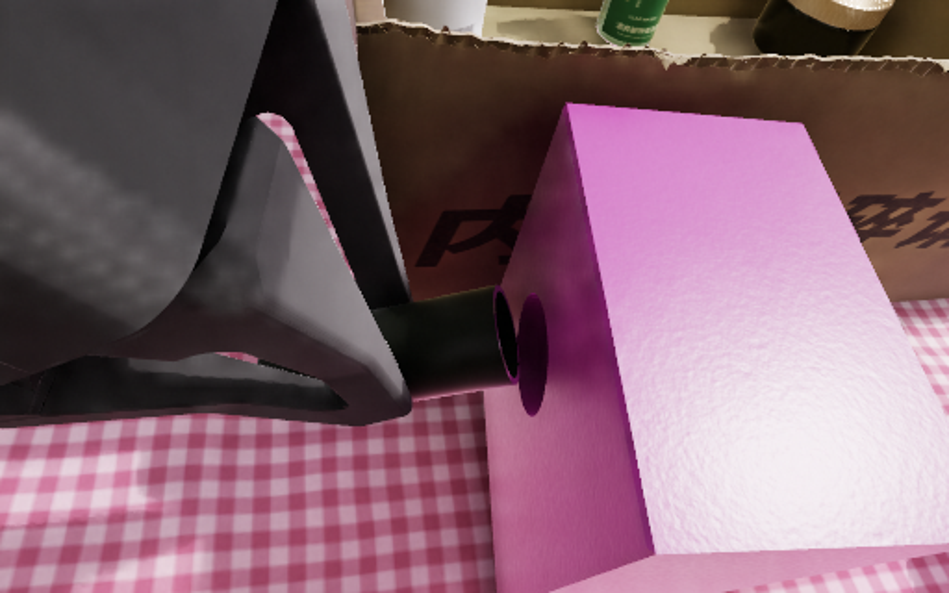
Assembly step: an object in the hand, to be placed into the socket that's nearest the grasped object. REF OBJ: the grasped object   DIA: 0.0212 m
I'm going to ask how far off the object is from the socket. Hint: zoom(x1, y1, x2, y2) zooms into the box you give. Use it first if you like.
zoom(340, 190, 630, 480)
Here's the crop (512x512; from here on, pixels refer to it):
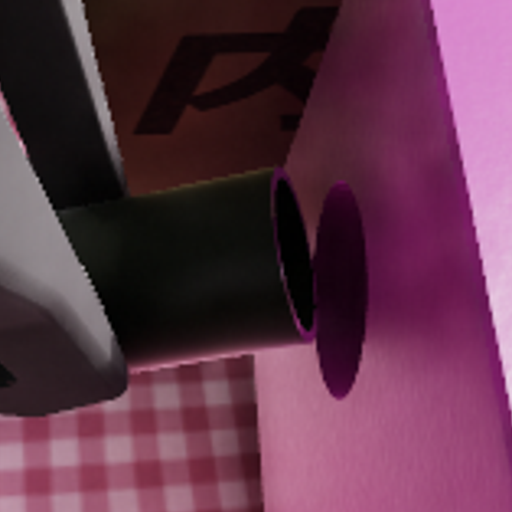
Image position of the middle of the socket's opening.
(337, 289)
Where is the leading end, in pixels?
(295, 254)
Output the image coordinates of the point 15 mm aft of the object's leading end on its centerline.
(177, 275)
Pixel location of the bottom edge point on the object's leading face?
(311, 343)
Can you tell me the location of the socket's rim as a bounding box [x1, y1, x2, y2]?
[312, 180, 367, 399]
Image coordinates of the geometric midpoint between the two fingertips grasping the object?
(89, 313)
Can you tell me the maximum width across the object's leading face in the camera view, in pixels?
180
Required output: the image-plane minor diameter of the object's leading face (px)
33
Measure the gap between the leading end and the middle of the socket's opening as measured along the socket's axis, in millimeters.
5.4
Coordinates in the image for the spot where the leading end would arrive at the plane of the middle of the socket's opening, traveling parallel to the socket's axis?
(339, 255)
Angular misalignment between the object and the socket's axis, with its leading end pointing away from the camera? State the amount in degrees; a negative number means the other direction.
-23
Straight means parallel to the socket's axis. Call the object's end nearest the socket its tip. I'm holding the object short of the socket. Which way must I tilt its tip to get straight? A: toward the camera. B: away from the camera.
B
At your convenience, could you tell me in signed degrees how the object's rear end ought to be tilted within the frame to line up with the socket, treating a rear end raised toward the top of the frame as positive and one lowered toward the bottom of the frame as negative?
+11°
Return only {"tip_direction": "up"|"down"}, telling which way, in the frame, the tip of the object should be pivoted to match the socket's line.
{"tip_direction": "down"}
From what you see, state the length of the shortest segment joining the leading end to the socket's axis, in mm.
4.2
